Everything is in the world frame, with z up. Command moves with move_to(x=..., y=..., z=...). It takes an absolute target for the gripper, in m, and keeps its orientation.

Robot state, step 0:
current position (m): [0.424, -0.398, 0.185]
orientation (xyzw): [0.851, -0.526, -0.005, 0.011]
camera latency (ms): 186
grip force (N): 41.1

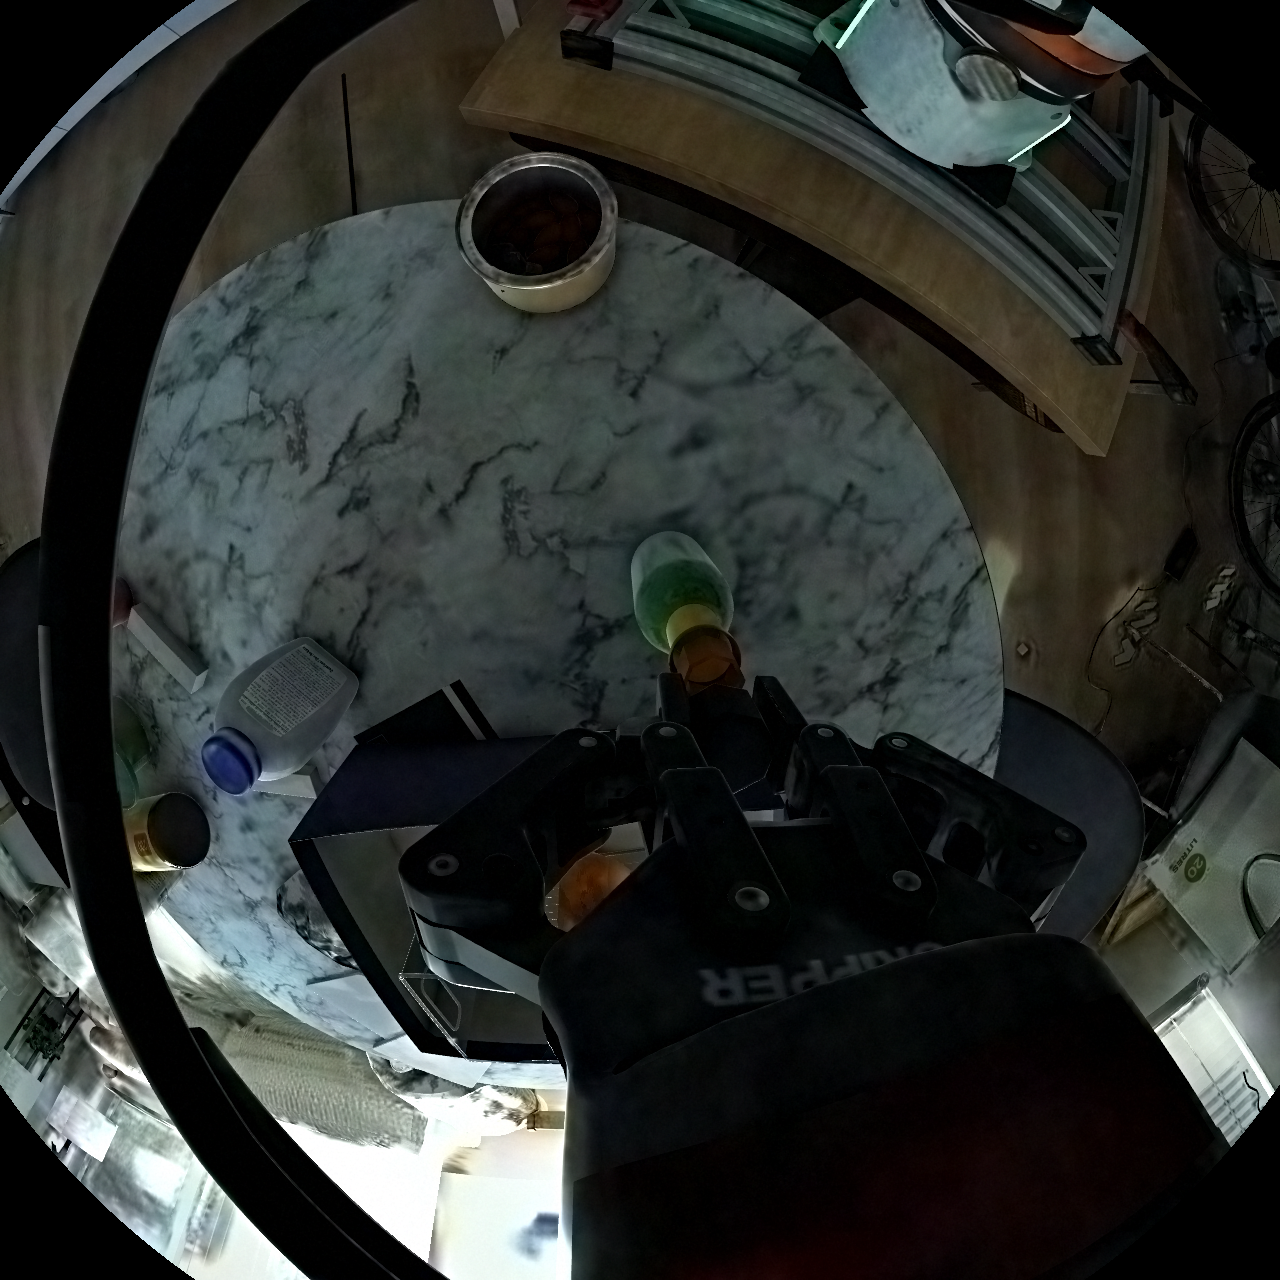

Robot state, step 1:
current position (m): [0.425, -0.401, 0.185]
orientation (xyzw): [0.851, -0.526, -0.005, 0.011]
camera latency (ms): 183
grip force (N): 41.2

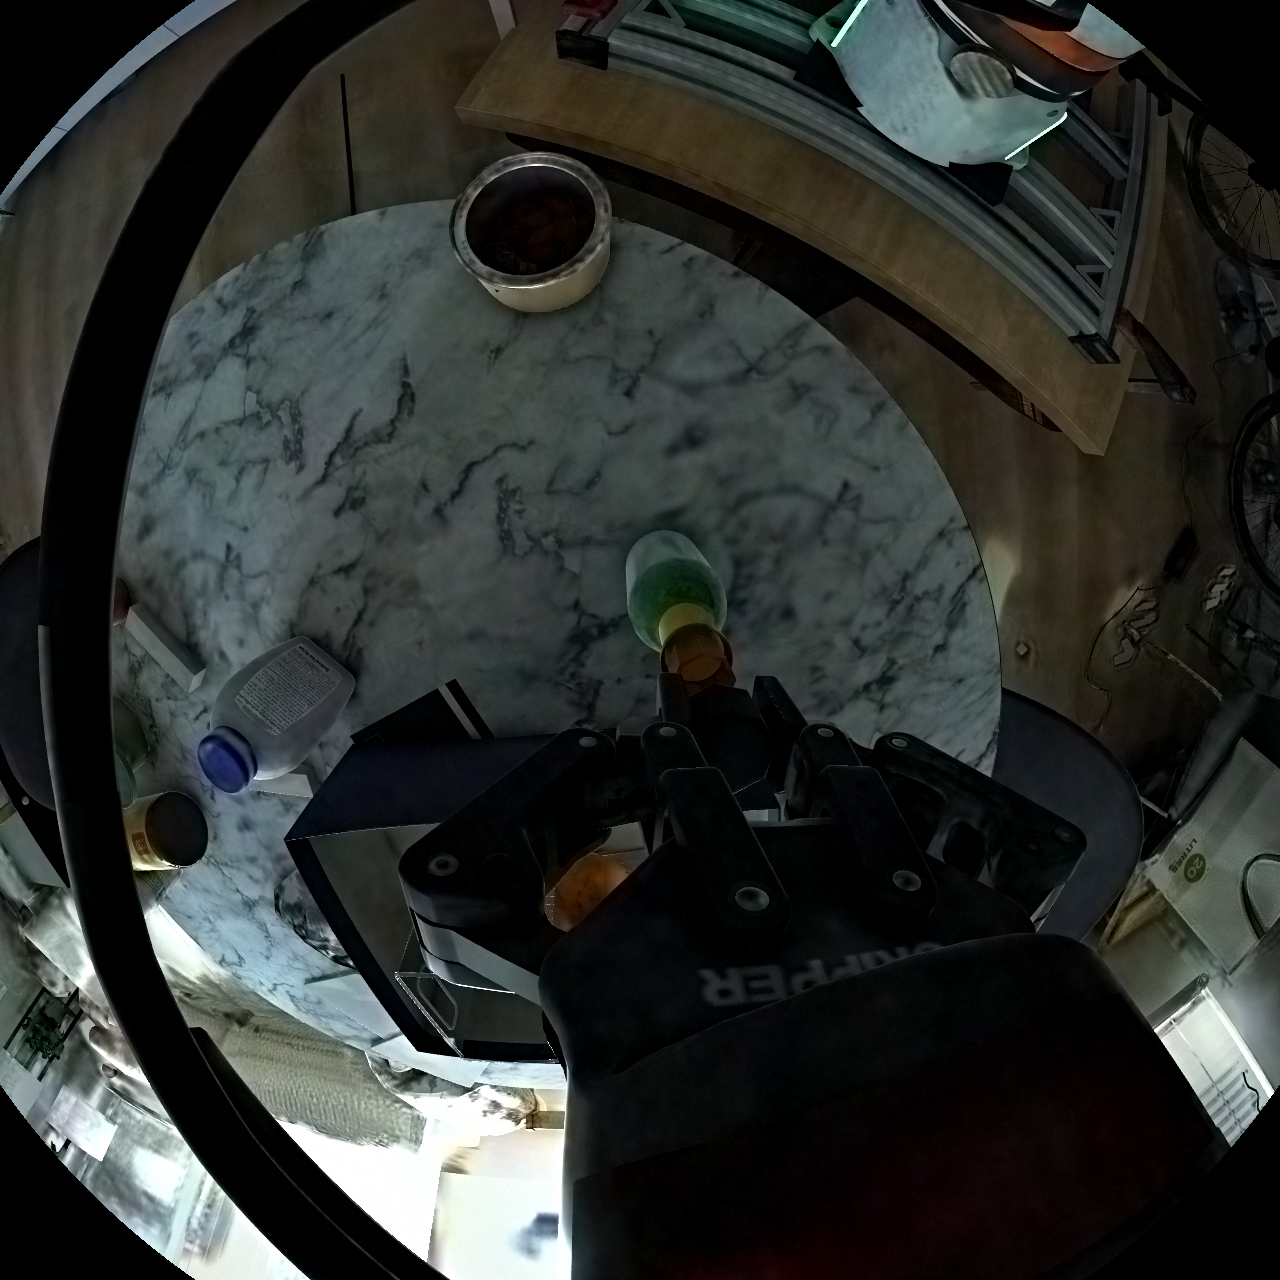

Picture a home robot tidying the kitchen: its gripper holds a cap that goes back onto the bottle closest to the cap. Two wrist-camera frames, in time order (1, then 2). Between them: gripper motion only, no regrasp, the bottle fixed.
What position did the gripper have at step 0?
[0.424, -0.398, 0.185]
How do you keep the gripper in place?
move_to(x=0.425, y=-0.401, z=0.185)
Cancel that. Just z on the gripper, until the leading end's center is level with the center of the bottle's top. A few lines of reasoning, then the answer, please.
Now at [0.425, -0.401, 0.185]
Move by [0.000, 0.000, -0.019]
x: 0.425 + 0.000 = 0.425
y: -0.401 + 0.000 = -0.401
z: 0.185 - 0.019 = 0.166
So: move_to(x=0.425, y=-0.401, z=0.166)
